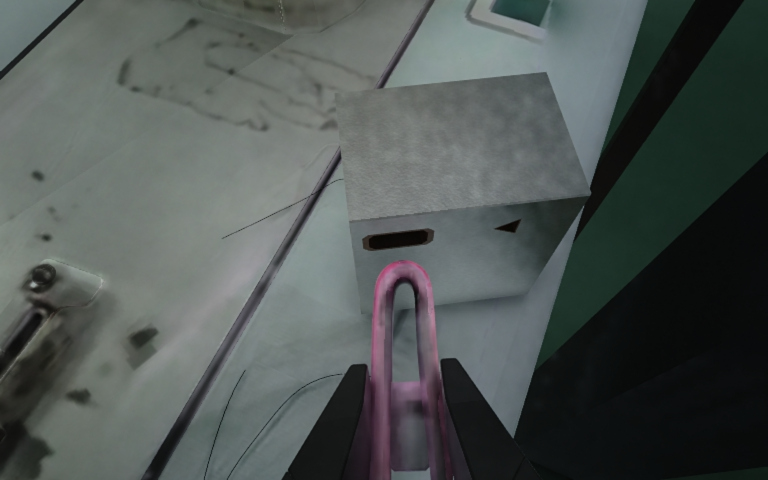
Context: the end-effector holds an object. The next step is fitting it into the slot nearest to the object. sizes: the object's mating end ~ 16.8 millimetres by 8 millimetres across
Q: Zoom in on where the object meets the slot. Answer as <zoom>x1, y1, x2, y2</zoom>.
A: <zoom>220, 190, 510, 480</zoom>
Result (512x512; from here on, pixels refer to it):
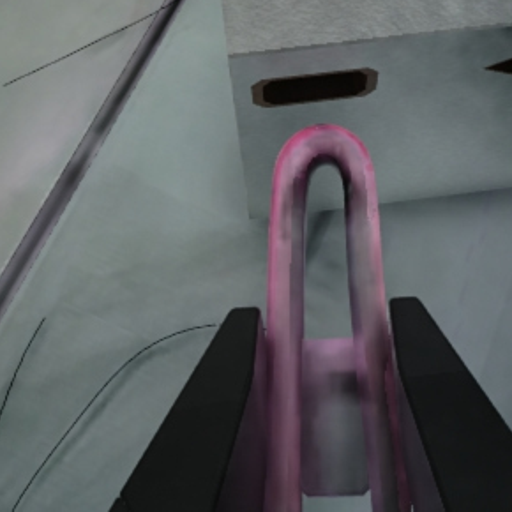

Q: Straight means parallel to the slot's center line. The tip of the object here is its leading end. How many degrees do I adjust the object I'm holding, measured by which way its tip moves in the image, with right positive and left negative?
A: -6.1°

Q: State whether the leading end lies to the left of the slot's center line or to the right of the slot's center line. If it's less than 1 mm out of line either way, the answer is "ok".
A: ok

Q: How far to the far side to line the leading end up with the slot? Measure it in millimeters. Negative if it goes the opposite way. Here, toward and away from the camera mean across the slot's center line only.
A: 1.6

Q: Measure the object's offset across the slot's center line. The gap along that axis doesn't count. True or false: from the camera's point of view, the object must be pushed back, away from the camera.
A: True

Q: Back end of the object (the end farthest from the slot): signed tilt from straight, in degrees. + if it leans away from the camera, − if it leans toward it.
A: -3.8°

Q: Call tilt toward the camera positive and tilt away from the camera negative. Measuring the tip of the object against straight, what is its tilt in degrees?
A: -3.8°

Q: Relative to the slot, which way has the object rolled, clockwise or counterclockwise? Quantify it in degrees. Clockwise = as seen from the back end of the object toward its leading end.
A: counterclockwise, 5.4 degrees

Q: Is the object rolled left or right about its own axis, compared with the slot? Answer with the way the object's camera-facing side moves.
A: left

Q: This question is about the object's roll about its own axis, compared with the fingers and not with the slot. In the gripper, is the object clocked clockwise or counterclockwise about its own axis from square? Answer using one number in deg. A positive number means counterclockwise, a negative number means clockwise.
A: 0.9
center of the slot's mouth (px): (314, 88)
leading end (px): (322, 130)
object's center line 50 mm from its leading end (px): (335, 461)
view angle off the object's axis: 61.9 degrees
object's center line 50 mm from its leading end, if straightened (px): (375, 460)
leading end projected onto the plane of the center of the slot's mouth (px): (315, 84)
